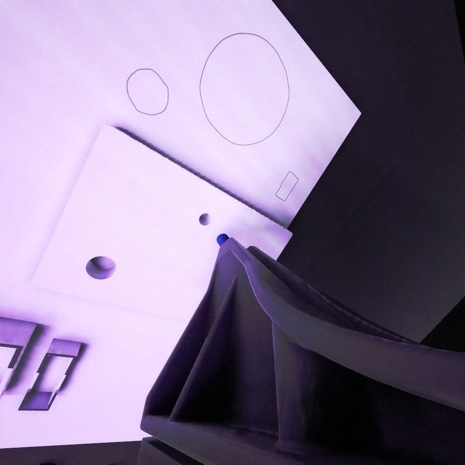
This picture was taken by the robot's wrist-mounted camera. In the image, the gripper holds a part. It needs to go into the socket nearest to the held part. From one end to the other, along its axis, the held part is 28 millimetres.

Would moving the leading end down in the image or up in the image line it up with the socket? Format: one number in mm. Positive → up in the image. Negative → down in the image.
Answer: 8

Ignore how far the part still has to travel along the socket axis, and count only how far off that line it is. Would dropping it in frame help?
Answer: No

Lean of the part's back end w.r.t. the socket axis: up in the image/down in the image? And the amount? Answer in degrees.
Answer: Can't tell exactly from this view: somewhere between 27° up and 11° down. A closer look or another angle would help.

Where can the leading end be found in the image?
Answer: [222, 238]

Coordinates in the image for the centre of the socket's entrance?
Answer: [205, 219]

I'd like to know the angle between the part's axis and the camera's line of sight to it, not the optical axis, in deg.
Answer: 30°

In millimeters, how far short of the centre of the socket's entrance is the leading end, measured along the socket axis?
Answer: 18 mm

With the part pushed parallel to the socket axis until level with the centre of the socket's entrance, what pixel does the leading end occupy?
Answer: [214, 229]
